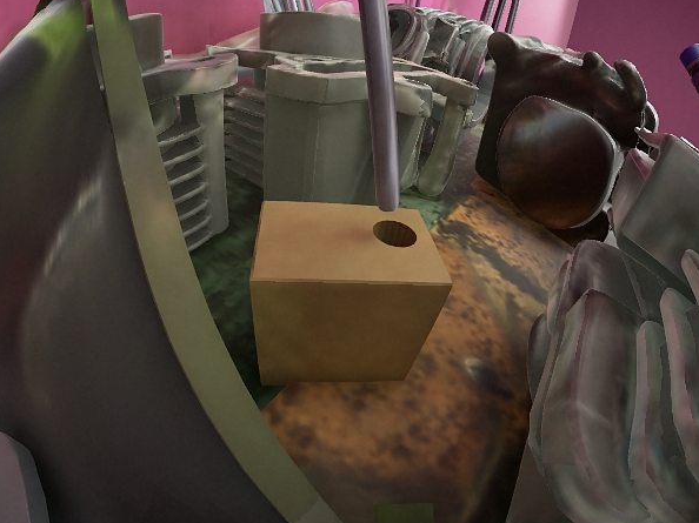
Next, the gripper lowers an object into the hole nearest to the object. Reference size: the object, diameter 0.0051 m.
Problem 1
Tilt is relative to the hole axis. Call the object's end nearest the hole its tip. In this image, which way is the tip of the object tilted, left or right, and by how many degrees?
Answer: Right, 13 degrees

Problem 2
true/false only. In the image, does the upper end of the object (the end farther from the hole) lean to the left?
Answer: true
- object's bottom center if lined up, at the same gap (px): (402,205)
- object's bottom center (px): (388,206)
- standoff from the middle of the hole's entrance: 8 mm
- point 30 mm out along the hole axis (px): (425,113)
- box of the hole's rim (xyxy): [372, 220, 416, 247]
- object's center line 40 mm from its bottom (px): (374,20)

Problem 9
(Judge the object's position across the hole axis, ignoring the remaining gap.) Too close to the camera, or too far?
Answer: Too close.

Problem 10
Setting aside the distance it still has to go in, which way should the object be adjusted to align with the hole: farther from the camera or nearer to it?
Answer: Farther
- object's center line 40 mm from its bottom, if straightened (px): (428,24)
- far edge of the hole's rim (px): (397,221)
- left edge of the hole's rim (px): (372,227)
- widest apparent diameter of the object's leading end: 23 px
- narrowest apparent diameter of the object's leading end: 11 px
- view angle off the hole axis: 57°
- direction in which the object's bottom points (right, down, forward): [0.12, 0.73, 0.67]
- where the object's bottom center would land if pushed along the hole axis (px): (381,235)
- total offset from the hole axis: 4 mm
